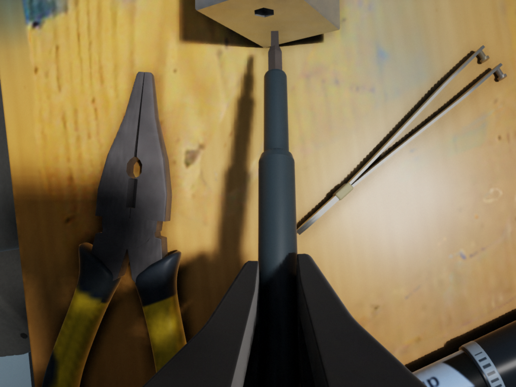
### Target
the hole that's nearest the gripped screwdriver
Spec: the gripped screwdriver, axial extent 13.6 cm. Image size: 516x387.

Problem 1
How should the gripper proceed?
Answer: Swing the gripped screwdriver's back end 21° away from the camera, pivoting on its leading end. Move the gripped screwdriver 3.3 mm left and 2.7 mm towards the camera. Then push it straight in.
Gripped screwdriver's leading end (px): (274, 31)
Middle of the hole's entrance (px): (264, 12)
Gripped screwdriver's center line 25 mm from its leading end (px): (275, 95)
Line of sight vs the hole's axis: 66°
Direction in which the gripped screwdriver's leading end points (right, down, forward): [0.00, -0.92, 0.38]
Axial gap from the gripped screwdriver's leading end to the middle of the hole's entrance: 5.2 mm
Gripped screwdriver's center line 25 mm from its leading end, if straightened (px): (276, 106)
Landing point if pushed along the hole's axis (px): (274, 15)
